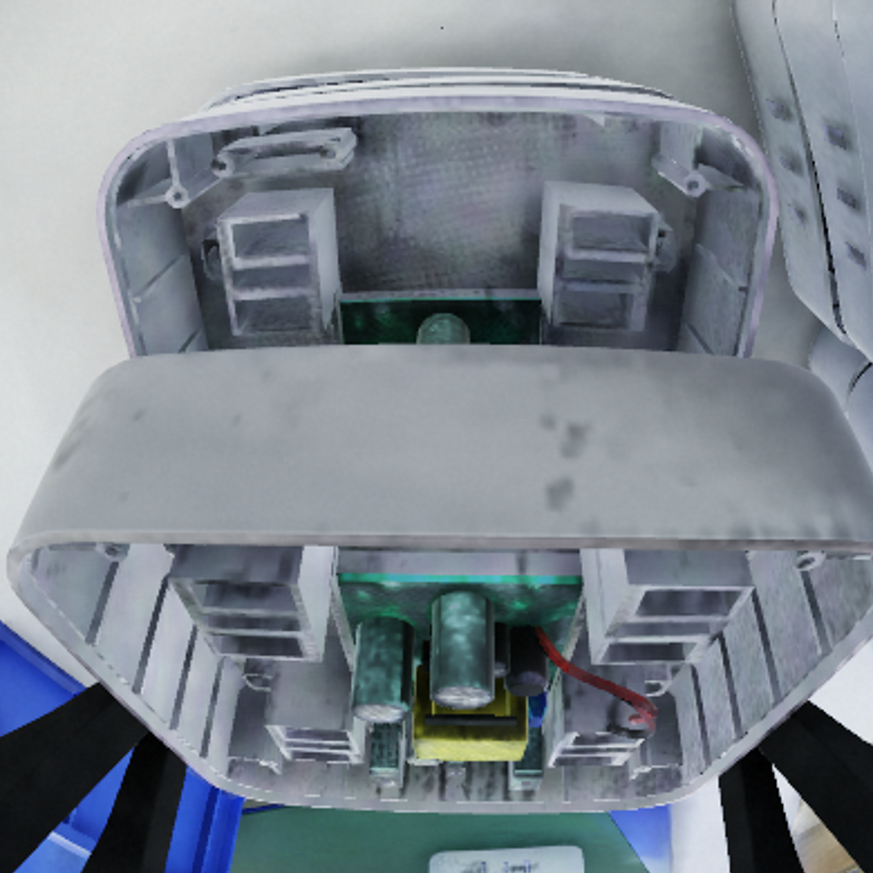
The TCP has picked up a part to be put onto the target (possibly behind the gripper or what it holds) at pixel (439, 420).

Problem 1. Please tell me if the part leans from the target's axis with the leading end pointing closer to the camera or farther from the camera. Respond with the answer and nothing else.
Closer

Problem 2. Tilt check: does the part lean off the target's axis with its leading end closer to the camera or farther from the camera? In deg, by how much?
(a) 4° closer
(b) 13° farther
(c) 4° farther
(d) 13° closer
d

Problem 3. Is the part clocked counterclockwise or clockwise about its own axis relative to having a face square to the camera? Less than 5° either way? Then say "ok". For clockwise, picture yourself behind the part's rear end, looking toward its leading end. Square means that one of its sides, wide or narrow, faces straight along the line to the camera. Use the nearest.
ok

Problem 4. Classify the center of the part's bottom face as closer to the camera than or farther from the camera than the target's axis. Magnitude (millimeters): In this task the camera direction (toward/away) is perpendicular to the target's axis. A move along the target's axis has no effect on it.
21 mm farther

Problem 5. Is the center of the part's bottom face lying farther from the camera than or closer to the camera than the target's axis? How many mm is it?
21 mm farther

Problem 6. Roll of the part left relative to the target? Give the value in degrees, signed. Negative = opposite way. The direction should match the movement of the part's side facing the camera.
-1

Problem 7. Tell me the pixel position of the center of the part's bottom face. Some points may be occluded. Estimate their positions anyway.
[459, 588]

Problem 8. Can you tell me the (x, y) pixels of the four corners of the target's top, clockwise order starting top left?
[74, 141], [794, 120], [679, 625], [216, 627]

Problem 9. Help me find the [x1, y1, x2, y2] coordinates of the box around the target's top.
[74, 120, 794, 627]

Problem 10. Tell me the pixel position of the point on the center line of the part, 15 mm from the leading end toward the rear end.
[457, 678]

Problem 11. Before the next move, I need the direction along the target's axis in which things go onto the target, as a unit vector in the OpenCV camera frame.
[0.03, -0.66, 0.75]

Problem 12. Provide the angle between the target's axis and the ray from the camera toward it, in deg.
32

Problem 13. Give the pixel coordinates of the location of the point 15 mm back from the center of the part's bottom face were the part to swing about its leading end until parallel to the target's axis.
[459, 666]

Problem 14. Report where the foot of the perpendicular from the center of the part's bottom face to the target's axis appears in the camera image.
[437, 477]

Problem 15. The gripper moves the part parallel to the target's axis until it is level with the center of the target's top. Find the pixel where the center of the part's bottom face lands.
[458, 526]
